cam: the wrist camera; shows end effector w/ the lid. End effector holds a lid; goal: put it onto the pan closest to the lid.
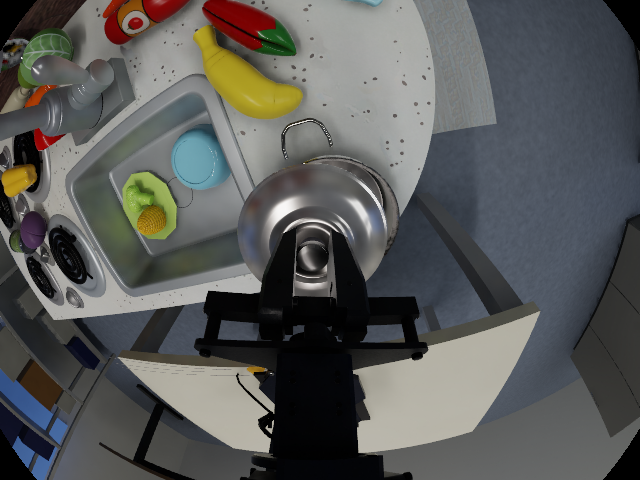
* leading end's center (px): (312, 239)
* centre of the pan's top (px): (332, 224)
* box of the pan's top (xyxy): [265, 157, 399, 278]
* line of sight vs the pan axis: 26 deg
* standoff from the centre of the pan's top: 23.0 mm
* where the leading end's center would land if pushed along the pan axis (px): (315, 224)
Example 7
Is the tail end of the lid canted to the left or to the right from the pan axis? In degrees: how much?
right, 4 deg
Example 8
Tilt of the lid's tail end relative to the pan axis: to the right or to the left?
right
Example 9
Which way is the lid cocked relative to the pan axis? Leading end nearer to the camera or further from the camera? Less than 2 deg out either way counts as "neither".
further
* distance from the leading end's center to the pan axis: 12.6 mm
